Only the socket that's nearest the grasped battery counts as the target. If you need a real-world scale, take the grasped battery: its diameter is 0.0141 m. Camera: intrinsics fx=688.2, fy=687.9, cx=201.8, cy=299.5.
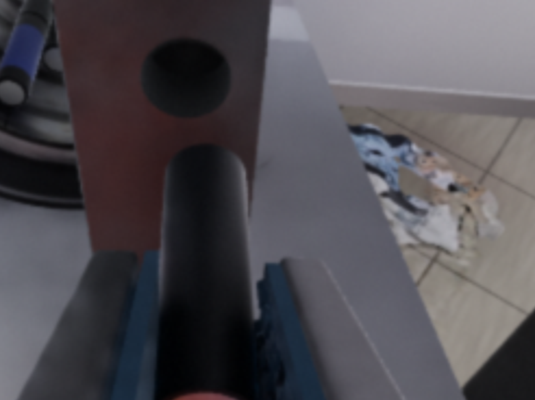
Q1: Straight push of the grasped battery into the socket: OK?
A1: No. Move the grasped battery 4 mm to the left and 9 mm toward the viewer. Then slide it straight in.
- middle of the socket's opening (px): (185,80)
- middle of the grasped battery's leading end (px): (205,169)
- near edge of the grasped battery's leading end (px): (207,138)
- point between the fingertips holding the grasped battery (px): (206,320)
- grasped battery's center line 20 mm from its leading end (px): (205,249)
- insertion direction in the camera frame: [0.02, -0.78, 0.63]
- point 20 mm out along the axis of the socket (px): (181,151)
